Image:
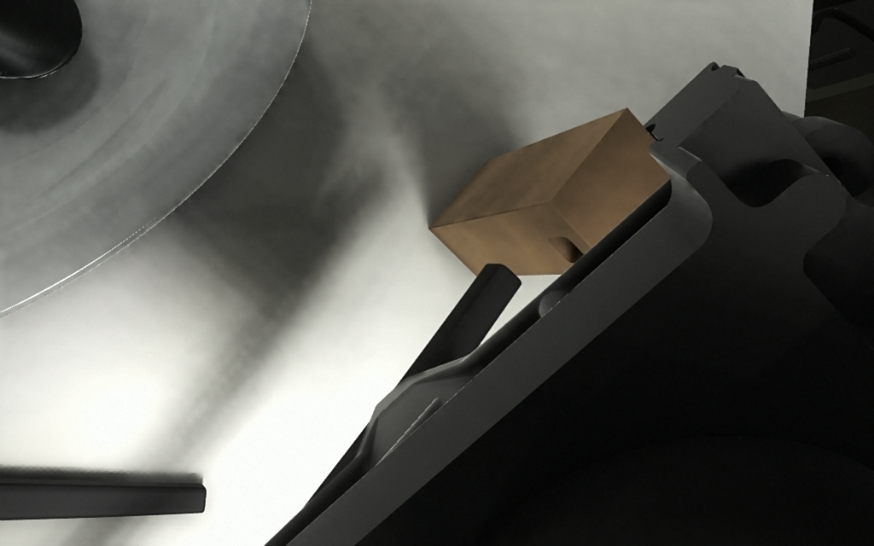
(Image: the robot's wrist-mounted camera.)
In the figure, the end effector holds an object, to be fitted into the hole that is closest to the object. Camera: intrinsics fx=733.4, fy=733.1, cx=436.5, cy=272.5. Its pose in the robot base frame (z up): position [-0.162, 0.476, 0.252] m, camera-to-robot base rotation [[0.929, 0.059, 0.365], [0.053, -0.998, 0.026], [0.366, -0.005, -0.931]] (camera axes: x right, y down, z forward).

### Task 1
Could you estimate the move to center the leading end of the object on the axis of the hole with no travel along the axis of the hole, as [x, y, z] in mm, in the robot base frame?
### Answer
[6.4, -5.2, 4.9]
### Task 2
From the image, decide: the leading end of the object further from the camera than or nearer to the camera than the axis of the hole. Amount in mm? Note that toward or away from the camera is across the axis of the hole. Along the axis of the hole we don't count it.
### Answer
1.5 mm further
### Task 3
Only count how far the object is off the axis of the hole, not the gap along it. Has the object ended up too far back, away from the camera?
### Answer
Yes
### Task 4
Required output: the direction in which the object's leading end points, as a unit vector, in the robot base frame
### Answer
[0.59, 0.81, -0.02]
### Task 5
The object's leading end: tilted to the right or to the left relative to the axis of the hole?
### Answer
Left
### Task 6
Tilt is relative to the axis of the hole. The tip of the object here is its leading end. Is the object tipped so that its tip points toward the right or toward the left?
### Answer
Its tip points toward the left.
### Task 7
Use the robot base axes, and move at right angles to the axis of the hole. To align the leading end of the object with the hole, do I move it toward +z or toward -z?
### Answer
+z
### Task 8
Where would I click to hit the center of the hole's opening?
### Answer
(567, 250)
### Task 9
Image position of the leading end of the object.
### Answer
(505, 272)
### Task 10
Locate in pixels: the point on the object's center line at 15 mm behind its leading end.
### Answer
(473, 315)
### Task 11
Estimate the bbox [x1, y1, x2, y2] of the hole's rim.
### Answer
[545, 236, 591, 263]
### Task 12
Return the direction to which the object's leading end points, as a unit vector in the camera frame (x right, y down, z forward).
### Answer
[0.58, -0.77, 0.26]
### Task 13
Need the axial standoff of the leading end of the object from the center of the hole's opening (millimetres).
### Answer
15.6
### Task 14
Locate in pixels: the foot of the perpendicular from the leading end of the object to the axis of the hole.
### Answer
(534, 292)
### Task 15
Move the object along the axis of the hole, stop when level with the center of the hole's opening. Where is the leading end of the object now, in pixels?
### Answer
(539, 230)
